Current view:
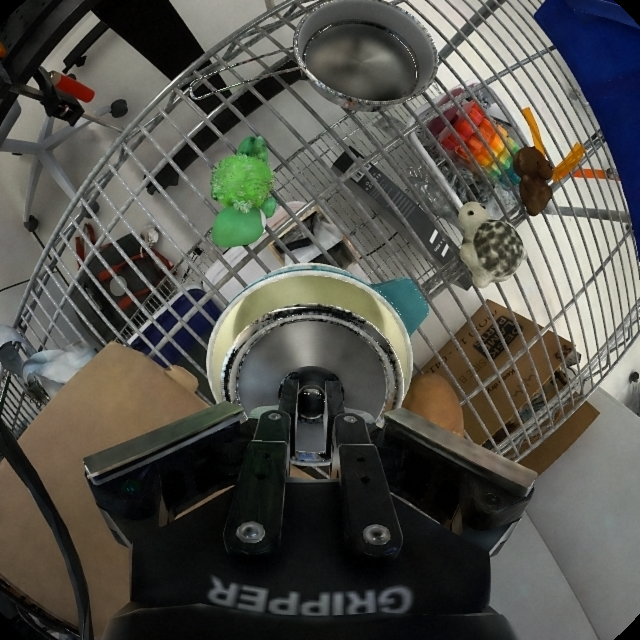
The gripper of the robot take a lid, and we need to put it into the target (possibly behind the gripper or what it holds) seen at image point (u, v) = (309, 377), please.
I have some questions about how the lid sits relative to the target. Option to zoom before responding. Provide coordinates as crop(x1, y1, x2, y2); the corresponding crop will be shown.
crop(130, 150, 480, 500)
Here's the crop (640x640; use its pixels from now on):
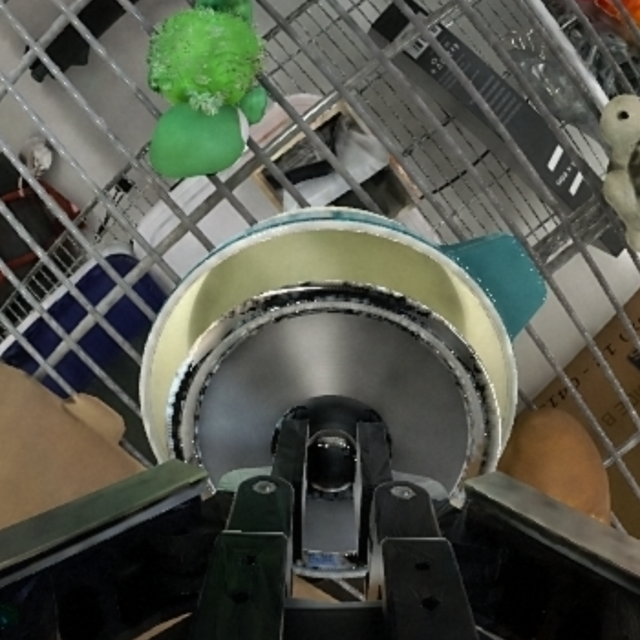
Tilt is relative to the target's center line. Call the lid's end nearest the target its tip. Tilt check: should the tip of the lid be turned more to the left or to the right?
left
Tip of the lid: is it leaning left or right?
Right.
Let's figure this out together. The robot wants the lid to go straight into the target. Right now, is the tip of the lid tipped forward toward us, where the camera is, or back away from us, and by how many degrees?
Back away from us, 5 degrees.
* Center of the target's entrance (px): (329, 416)
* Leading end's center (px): (332, 444)
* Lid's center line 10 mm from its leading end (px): (331, 461)
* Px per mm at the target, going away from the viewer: 2.7
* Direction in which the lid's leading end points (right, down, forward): [0.00, -0.24, 0.97]
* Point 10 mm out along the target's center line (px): (329, 433)
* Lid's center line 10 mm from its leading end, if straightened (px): (333, 463)
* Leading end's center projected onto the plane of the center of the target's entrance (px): (331, 417)
